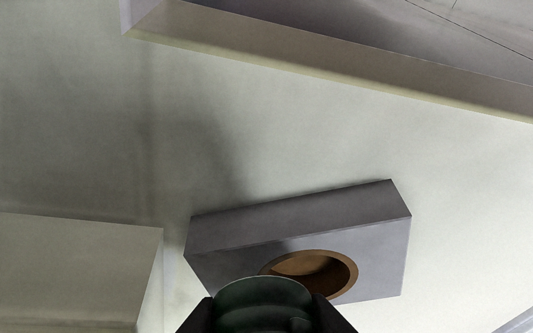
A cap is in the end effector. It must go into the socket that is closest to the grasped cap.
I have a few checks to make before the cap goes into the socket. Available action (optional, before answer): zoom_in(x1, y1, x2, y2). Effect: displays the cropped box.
zoom_in(50, 23, 360, 333)
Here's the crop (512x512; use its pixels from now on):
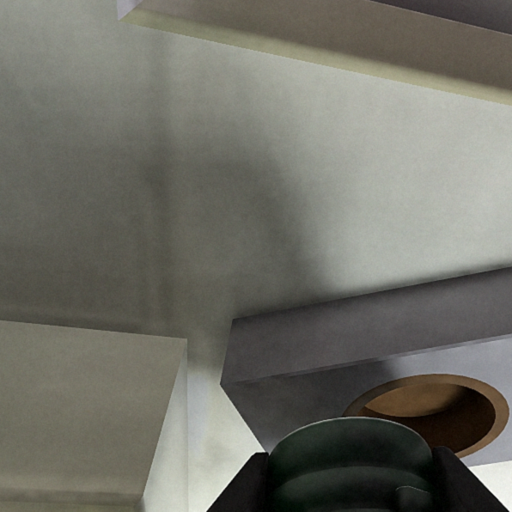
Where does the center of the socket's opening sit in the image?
x=423, y=425
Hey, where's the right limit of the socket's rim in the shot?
x=495, y=418
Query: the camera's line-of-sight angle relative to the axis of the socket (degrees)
60
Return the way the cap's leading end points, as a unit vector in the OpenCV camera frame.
[-0.05, -0.62, 0.78]
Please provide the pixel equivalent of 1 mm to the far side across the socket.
2.1
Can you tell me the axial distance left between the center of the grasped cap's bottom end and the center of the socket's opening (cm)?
1.4
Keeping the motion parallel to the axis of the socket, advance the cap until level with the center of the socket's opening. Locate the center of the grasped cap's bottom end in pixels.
x=347, y=401
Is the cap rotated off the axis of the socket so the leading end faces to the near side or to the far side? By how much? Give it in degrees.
0 degrees
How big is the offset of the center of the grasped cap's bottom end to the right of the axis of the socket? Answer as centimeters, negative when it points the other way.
-1.8
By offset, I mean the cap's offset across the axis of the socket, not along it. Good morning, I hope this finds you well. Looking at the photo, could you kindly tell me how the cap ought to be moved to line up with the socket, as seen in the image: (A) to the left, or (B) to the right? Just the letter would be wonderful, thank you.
B
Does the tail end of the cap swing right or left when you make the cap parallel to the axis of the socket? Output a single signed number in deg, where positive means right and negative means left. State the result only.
0
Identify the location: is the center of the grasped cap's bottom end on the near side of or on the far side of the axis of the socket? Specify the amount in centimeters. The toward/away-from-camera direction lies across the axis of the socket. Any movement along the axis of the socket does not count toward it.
1.4 cm to the near side
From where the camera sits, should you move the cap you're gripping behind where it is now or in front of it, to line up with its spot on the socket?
Behind
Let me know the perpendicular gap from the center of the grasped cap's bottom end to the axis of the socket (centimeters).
2.2
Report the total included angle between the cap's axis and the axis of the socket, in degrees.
1
